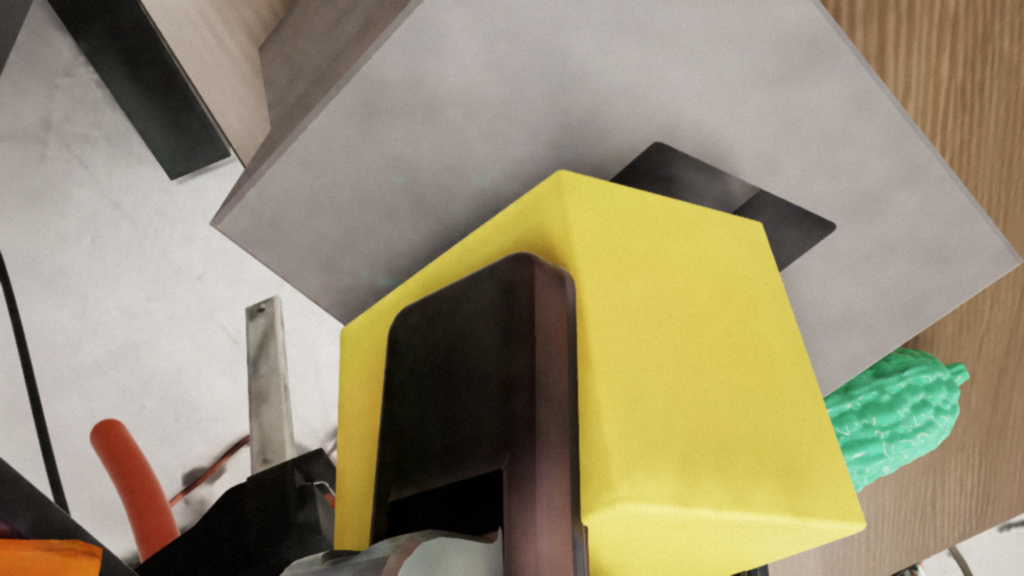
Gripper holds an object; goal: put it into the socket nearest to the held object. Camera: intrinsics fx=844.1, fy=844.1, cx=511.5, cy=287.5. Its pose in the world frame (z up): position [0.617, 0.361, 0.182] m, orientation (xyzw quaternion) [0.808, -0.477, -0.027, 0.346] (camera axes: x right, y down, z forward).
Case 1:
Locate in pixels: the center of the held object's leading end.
[542, 278]
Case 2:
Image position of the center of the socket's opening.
[639, 275]
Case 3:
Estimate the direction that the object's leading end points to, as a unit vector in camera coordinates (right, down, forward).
[-0.11, -0.81, 0.58]
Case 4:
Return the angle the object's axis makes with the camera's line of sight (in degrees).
54
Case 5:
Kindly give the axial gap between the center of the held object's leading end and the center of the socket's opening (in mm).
14.8
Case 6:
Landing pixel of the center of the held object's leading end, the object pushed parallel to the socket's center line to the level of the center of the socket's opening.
[537, 225]
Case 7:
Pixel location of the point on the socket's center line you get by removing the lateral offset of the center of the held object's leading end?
[655, 331]
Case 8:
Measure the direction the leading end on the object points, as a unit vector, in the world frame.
[0.33, 0.02, -0.94]
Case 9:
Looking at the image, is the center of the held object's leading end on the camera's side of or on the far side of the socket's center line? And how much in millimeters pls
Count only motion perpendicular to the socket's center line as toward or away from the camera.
11.3 mm to the camera's side
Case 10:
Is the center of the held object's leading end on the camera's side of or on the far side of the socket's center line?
camera's side
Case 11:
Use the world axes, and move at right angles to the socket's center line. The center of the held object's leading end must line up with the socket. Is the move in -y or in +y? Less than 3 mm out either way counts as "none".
-y
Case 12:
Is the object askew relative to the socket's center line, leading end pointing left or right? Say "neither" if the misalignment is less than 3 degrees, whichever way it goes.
neither
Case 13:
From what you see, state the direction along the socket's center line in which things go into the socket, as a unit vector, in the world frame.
[0.05, -0.29, -0.96]
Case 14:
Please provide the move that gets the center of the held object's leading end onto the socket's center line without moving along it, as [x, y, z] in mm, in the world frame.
[1.3, -16.3, 5.0]
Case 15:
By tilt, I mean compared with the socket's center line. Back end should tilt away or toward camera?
toward
